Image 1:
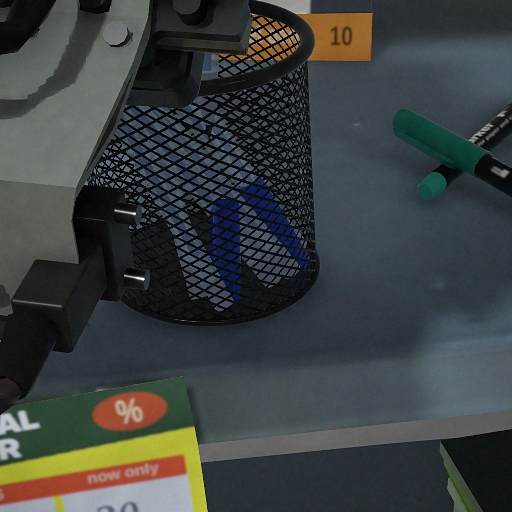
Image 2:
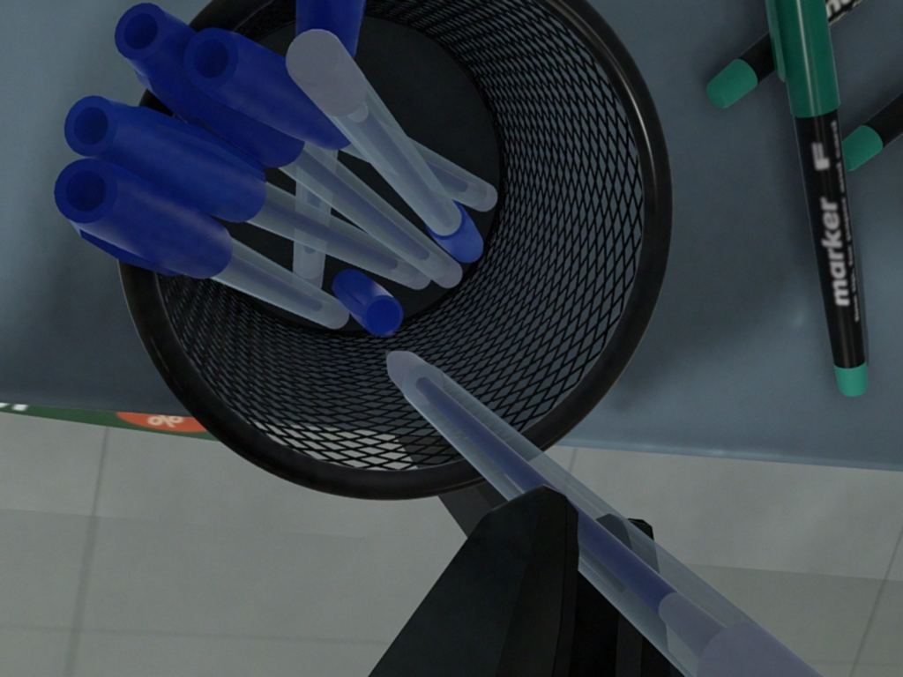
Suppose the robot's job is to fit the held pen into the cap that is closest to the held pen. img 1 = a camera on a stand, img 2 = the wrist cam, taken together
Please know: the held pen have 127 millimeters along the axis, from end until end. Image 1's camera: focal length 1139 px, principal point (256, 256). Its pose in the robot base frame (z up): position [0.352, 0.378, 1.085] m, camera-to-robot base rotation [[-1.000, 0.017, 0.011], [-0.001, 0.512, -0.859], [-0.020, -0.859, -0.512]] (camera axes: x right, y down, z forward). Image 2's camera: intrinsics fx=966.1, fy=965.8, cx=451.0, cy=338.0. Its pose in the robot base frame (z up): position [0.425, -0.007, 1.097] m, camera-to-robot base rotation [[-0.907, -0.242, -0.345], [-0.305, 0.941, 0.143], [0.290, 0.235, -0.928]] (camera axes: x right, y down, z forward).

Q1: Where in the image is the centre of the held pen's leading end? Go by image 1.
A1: (209, 139)
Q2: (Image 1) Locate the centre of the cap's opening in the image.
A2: (225, 204)
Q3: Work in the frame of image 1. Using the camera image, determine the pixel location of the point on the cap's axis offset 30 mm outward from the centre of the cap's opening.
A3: (222, 126)
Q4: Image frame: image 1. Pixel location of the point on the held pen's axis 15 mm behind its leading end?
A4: (208, 98)
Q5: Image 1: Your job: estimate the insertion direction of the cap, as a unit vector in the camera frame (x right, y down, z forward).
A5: [0.02, 0.86, 0.51]
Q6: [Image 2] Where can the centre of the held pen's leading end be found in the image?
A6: (386, 352)
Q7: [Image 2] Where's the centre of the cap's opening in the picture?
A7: (382, 315)
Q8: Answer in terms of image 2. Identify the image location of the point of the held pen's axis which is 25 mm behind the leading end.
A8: (423, 385)
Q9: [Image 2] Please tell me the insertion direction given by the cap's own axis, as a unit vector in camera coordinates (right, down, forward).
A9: [-0.29, -0.23, 0.93]
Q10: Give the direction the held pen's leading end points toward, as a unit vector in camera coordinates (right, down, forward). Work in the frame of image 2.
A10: [-0.31, -0.21, 0.93]
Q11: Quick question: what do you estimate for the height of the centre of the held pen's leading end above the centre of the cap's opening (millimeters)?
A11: 26
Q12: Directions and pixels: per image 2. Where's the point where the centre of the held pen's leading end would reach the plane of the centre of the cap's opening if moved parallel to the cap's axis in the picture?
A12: (359, 322)
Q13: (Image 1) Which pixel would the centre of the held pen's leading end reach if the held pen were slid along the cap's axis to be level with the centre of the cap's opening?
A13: (212, 207)
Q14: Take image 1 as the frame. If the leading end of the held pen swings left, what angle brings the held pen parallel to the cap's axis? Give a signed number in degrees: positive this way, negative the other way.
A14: -1
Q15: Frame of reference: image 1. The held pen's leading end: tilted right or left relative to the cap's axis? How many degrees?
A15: 1 degree left
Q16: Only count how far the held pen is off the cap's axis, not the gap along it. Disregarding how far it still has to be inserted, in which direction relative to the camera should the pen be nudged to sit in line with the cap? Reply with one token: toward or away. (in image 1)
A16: away
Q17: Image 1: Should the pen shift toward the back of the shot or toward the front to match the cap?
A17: Toward the back
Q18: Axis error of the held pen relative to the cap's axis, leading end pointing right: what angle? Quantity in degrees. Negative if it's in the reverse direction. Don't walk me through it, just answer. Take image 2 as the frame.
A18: -1
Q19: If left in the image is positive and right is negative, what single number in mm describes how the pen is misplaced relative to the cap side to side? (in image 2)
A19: +5 mm
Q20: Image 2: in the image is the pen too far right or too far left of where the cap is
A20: too far left
